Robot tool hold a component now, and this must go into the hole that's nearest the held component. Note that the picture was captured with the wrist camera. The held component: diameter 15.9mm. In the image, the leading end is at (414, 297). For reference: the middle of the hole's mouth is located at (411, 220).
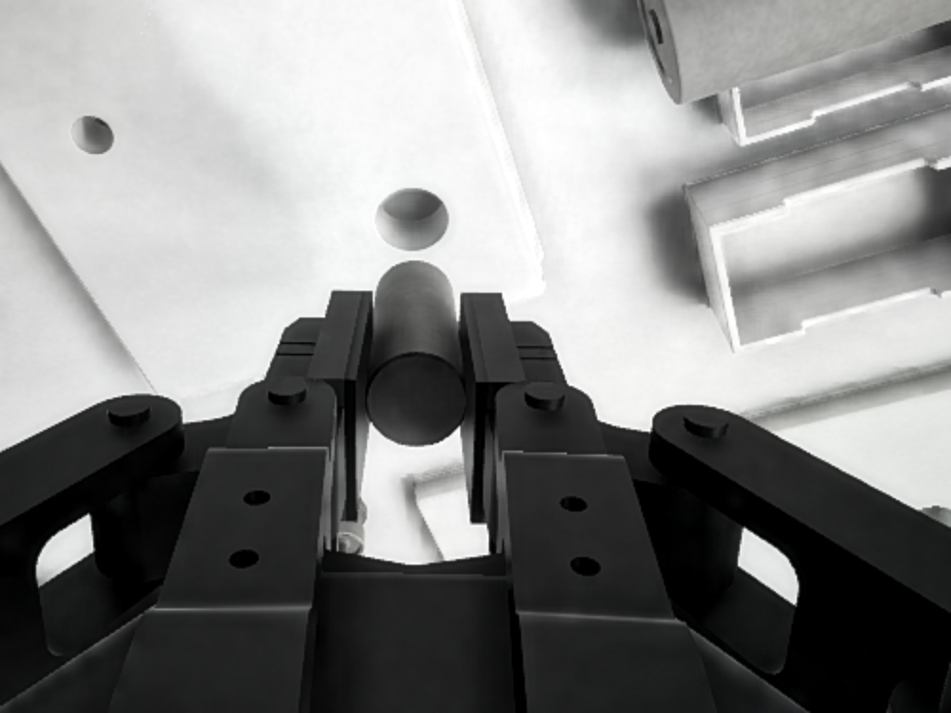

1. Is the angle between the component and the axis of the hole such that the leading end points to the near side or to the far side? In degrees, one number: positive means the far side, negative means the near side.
17
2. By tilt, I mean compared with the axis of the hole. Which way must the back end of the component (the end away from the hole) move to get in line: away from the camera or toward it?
Away from the camera
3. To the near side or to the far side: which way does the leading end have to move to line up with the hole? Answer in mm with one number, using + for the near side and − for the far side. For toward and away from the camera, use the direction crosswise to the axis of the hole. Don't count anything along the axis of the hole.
-0.2
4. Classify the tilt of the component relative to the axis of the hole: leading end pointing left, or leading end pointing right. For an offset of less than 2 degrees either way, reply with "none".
none
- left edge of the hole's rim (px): (375, 222)
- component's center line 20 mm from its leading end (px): (415, 332)
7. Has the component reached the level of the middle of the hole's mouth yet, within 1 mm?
no
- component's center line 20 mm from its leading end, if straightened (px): (416, 360)
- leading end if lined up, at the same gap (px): (414, 297)
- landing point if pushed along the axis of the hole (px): (411, 220)
